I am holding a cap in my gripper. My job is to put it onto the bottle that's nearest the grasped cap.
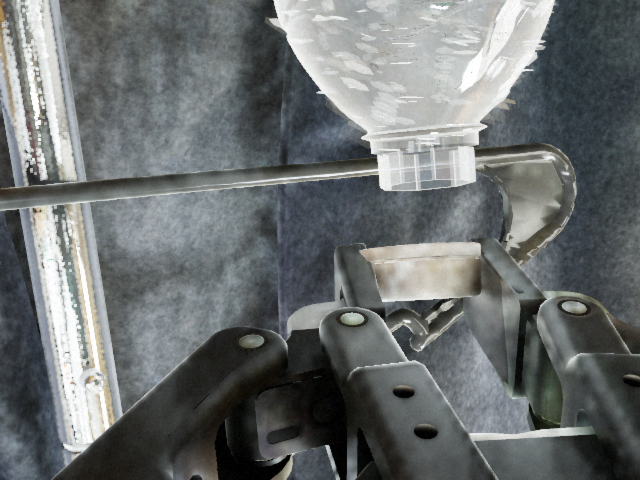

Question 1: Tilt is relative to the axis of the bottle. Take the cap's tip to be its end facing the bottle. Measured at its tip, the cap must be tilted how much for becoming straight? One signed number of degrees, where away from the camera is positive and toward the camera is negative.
-14°

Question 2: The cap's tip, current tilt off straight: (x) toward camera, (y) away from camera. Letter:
y

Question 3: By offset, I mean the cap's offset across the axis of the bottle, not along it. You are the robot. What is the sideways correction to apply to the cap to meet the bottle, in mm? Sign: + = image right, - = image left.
+3 mm

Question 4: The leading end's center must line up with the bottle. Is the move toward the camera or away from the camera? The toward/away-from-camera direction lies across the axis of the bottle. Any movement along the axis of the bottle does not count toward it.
away
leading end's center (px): (418, 247)
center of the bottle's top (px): (427, 184)
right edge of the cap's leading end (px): (480, 243)
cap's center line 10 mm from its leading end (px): (420, 290)
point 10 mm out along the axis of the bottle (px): (429, 225)
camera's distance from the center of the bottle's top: 17.2 cm
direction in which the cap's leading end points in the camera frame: [-0.06, -1.00, 0.08]

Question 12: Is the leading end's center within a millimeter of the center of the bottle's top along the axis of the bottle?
no
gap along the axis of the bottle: 14 mm
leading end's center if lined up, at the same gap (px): (430, 240)
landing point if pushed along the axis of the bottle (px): (413, 189)
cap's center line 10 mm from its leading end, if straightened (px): (421, 289)
